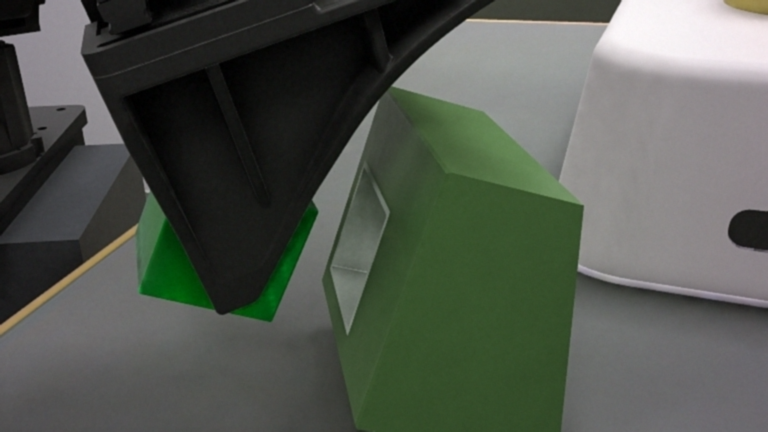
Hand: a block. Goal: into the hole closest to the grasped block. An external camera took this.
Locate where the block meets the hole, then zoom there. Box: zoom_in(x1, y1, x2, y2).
zoom_in(50, 80, 380, 410)
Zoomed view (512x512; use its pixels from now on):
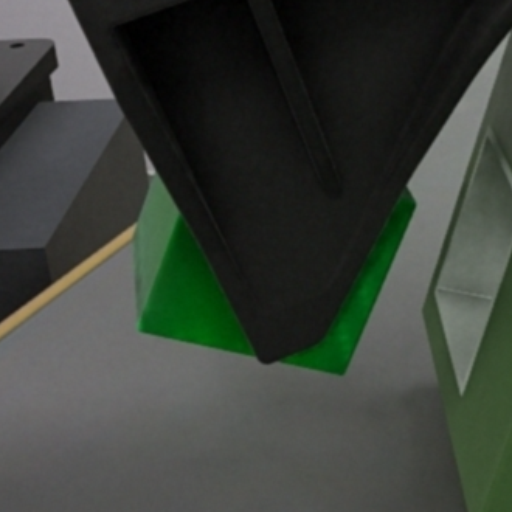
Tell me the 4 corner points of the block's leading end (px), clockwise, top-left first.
(375, 129), (419, 203), (344, 377), (312, 283)
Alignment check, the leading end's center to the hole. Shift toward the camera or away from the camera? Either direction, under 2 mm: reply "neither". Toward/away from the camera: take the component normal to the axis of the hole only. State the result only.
neither
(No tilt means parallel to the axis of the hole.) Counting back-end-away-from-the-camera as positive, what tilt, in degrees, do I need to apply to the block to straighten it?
9 degrees
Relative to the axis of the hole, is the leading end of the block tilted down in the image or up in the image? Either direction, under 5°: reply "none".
none
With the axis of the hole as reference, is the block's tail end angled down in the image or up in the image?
Up
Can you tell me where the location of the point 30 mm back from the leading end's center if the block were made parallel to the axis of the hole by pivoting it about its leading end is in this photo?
(208, 215)
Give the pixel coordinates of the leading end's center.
(360, 247)
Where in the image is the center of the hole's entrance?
(475, 253)
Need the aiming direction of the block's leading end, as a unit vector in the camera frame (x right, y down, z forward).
[0.87, 0.26, 0.43]
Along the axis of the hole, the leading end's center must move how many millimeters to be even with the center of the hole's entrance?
23.3 mm
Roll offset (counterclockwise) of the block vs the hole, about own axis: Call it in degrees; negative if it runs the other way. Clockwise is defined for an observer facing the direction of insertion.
2
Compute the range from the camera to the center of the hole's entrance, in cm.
24.2 cm
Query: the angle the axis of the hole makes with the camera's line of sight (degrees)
75°
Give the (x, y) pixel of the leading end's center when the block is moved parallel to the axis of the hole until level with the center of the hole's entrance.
(471, 269)
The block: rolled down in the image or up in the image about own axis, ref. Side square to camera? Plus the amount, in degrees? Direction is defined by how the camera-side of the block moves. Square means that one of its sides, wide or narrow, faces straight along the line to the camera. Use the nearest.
Down, 21°
